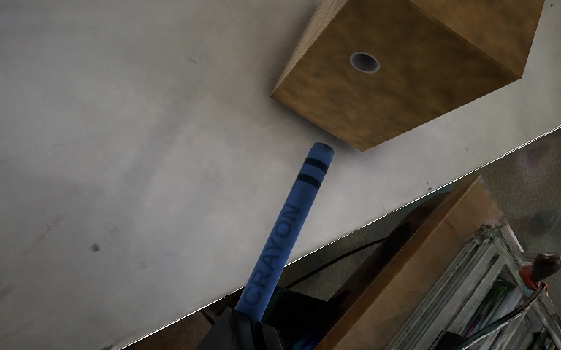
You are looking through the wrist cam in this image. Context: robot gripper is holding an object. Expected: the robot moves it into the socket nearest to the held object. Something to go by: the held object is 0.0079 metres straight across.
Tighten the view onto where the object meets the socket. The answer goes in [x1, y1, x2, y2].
[230, 0, 480, 250]
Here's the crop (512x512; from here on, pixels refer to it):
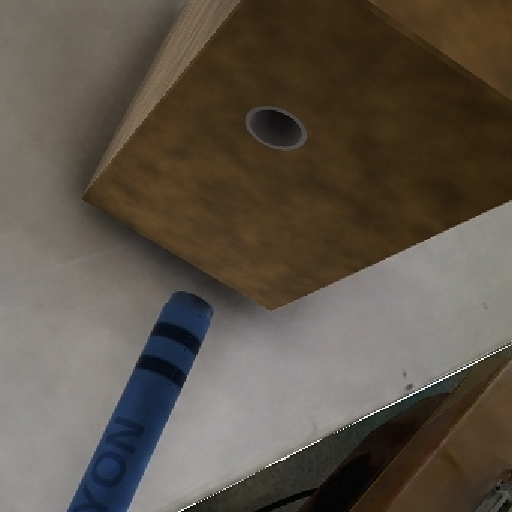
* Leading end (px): (192, 302)
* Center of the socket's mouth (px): (275, 128)
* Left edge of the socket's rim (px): (250, 118)
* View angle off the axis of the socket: 54 degrees
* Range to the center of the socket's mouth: 14.7 cm
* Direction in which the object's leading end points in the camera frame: [0.42, -0.86, 0.30]
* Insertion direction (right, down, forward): [0.41, -0.86, 0.30]
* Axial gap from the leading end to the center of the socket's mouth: 31.5 mm
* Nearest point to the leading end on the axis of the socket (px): (202, 291)
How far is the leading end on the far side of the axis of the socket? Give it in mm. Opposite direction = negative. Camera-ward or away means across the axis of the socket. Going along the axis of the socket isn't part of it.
5.2
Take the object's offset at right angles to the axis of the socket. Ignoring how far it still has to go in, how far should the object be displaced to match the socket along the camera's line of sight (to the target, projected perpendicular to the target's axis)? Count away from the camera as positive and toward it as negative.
-5.2 mm
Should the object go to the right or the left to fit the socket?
It should go to the right.
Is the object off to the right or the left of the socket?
It's off to the left.
